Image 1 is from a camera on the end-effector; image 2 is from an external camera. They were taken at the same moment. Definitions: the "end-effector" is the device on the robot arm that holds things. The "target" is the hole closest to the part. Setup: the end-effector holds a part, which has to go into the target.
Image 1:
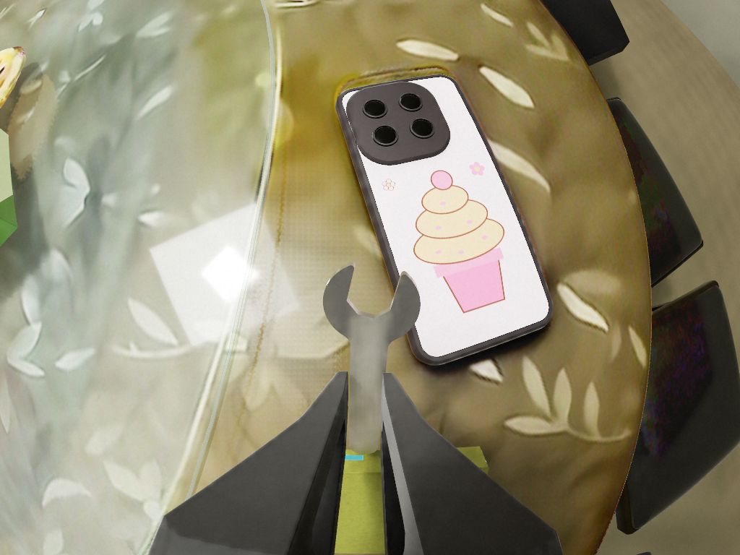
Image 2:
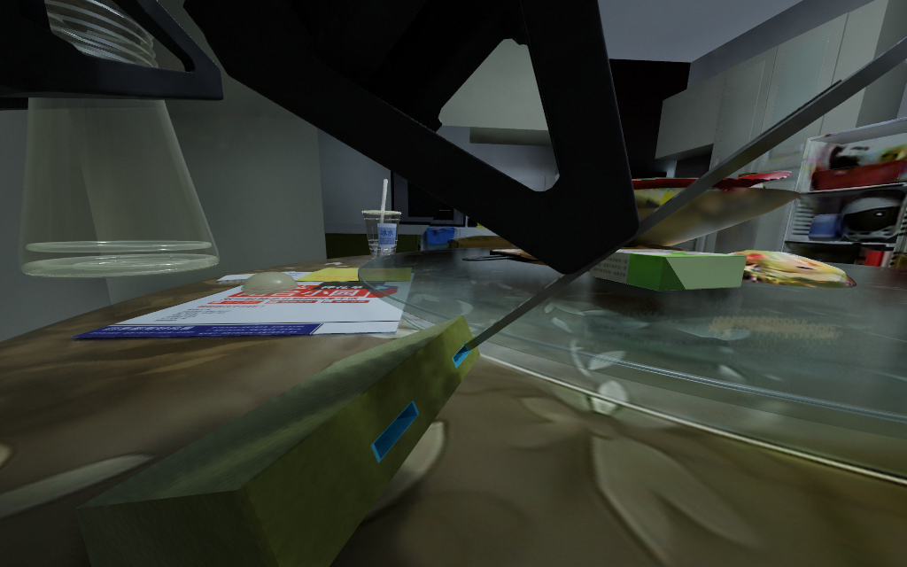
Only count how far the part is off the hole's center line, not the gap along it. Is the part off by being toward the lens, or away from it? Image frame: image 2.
Toward the lens, 6.8 mm.
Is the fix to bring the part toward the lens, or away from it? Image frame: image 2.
Away from the lens, 6.8 mm.
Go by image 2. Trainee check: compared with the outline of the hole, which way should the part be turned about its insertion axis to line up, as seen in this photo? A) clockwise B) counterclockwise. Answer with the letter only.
B
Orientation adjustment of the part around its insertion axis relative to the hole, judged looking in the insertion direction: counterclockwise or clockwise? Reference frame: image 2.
counterclockwise
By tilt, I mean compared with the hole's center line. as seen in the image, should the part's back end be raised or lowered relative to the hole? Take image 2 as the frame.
it should be lowered.
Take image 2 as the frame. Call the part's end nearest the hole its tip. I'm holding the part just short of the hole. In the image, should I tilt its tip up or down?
Up
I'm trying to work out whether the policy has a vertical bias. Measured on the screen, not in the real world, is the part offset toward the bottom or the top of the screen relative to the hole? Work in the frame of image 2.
Top
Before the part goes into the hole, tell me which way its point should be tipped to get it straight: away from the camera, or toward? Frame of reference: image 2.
Toward
